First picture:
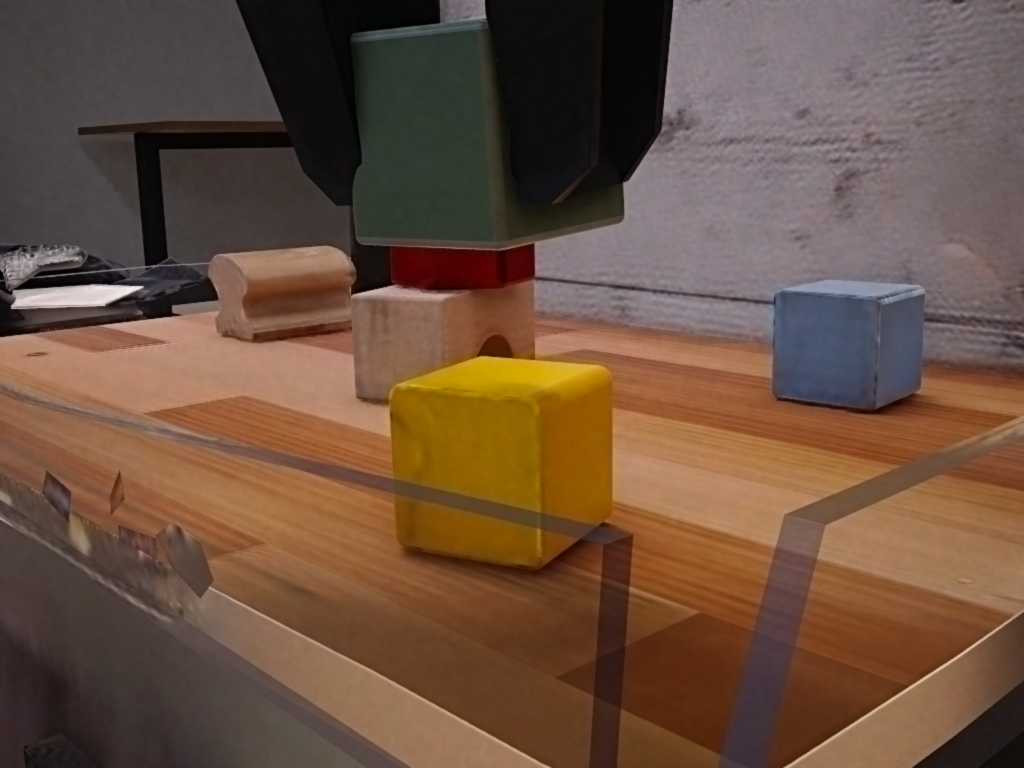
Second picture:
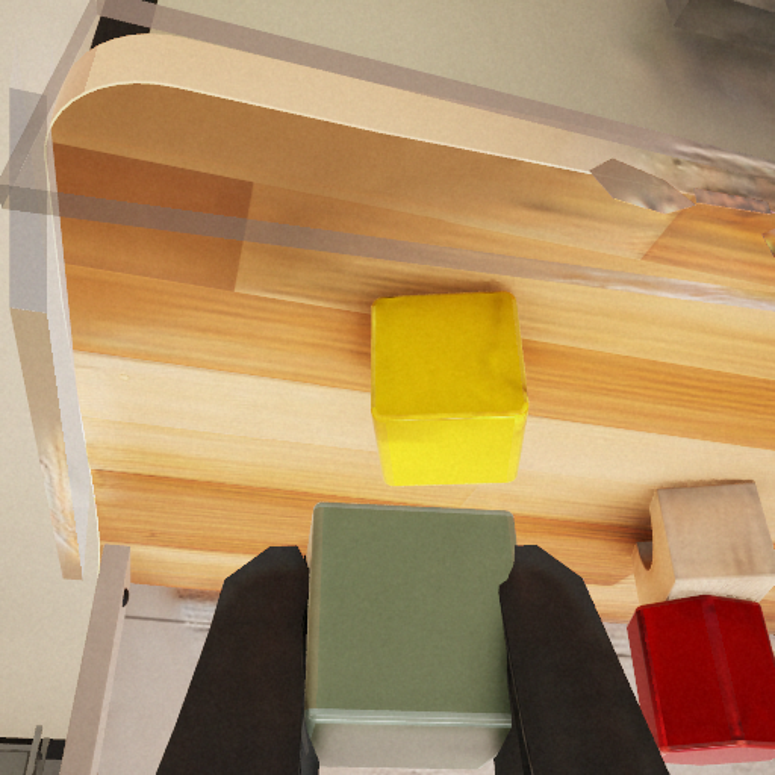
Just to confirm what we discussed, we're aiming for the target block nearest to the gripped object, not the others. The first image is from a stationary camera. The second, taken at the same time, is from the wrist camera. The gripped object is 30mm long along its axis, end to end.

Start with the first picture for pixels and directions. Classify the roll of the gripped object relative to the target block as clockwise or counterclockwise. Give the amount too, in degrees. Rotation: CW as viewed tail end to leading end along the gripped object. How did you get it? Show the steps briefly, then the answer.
Across its leading end, its midline runs from (422, 232) to (569, 239)
Matched to the target block, that would run from (409, 235) to (580, 236)
So it's rolled about 12° clockwise
=> Clockwise, 12 degrees

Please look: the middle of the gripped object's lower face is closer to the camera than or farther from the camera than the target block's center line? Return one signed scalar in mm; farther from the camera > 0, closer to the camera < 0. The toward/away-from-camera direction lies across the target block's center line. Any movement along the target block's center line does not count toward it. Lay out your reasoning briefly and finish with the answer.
The first picture: leading end at (491, 235), target block at (503, 373)
The second picture: leading end at (400, 544), target block at (450, 455)
Let g be the gap along the axis, d the offset away from the first picture's camera, and s the offset to the right in the first picture
s ≈ -1.3 mm
In the first picture it looks 20.8 mm out along the axis: 0.98 g + 0.19 d = 20.8
In the second picture it looks -8.7 mm across the axis (right is positive): 0.46 d - 0.89 s = -8.7
Solving: g = 25.4 mm, d = -21.4 mm
=> -21.4

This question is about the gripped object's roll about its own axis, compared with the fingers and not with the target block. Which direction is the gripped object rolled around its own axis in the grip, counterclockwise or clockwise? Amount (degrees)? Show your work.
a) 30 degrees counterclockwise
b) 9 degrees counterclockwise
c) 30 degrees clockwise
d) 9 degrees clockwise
Across its leading end, its midline runs from (422, 232) to (569, 239)
Square in the fingers, that would run from (413, 234) to (577, 237)
So it's rolled about 9° clockwise
=> d

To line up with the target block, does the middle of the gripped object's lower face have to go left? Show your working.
Leading end at (491, 235), target block at (503, 373)
Gap along the axis ≈ 25.5 mm
Pushed straight on, it lands at (495, 400)
Its miss has a component of 8.1 px left
Scale that way ≈ 6.08 px/mm
Offset = 8.1 / 6.08 = 1.3 mm
=> No

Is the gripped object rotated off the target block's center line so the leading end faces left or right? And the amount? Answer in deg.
Right, 2 degrees

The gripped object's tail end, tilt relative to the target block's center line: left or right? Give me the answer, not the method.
Left

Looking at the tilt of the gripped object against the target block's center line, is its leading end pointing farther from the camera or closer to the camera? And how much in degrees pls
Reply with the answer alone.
Farther, 3 degrees

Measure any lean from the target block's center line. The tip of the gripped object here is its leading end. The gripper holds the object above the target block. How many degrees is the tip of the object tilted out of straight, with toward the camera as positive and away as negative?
-3°
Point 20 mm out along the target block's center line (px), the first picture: (500, 258)
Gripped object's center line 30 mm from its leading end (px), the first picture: (478, 27)
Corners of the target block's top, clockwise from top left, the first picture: (387, 383), (475, 354), (611, 364), (536, 397)
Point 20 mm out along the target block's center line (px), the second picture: (455, 552)
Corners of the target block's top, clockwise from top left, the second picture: (373, 420), (528, 414), (516, 484), (384, 488)
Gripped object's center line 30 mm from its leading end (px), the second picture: (404, 747)
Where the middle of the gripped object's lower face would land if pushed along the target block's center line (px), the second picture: (398, 407)

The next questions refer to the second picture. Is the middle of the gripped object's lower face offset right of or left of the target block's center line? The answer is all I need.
Left

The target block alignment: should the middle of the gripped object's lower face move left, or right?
Right

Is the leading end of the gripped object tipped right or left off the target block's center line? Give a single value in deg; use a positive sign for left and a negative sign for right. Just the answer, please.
0
